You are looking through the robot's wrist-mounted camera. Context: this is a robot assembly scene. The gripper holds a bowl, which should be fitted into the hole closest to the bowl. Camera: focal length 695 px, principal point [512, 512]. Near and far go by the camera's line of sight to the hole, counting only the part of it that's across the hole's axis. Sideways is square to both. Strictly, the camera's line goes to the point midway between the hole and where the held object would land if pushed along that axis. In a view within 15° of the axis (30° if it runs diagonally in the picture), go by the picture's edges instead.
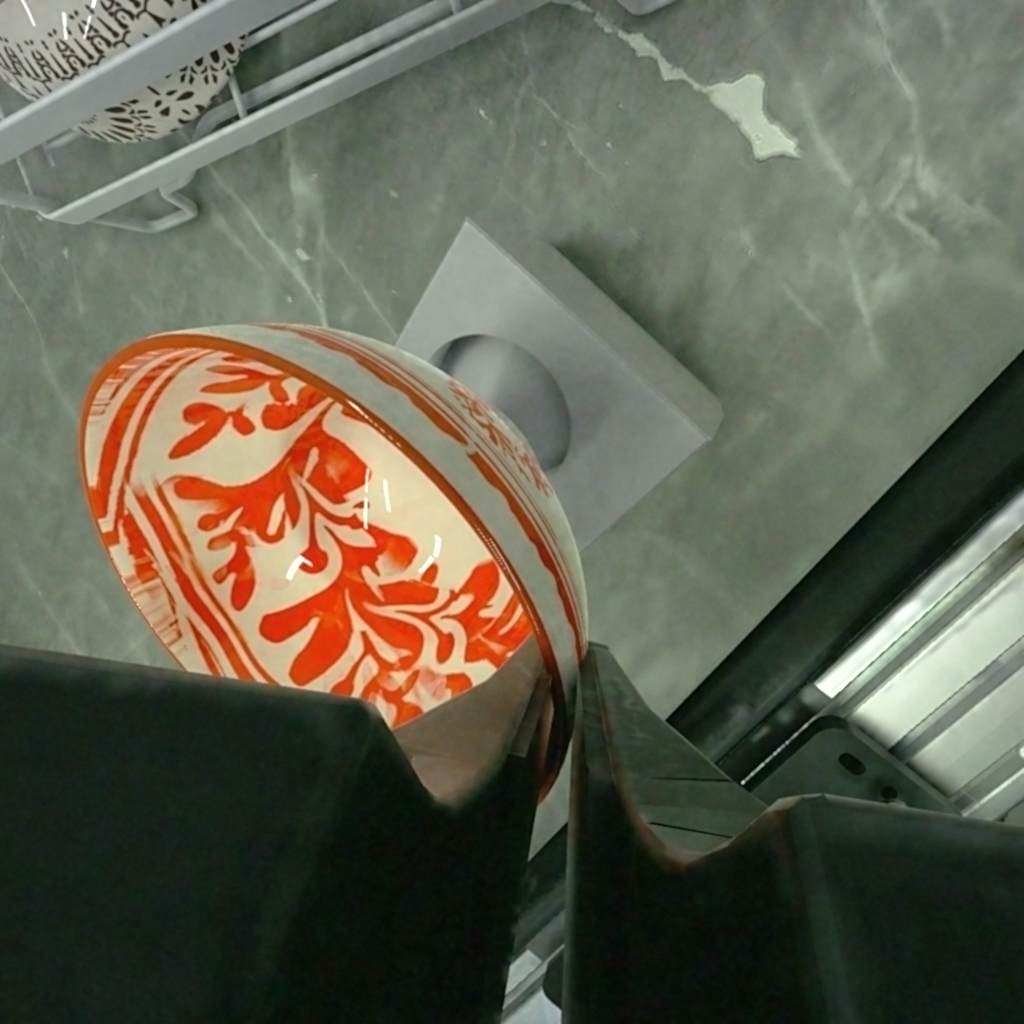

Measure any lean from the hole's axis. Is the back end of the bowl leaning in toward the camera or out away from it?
away
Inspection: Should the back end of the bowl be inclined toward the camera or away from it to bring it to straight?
The back end should be inclined 2.6° toward the camera.
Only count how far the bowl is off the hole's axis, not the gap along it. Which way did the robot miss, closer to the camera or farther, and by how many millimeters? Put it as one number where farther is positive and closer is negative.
-12.5 mm
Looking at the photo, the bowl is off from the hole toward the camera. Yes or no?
Yes
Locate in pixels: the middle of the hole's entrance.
[491, 417]
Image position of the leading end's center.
[464, 472]
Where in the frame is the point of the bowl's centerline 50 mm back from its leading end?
[340, 583]
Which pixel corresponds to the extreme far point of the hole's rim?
[445, 460]
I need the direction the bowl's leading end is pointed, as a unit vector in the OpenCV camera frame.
[0.47, -0.51, 0.73]
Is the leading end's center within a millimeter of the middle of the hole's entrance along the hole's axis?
no
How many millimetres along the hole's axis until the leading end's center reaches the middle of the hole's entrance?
41.8 mm
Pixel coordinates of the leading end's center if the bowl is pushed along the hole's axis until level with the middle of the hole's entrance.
[529, 410]
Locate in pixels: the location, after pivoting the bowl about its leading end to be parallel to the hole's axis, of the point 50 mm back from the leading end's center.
[348, 582]
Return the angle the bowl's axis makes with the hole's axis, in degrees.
2.8 degrees
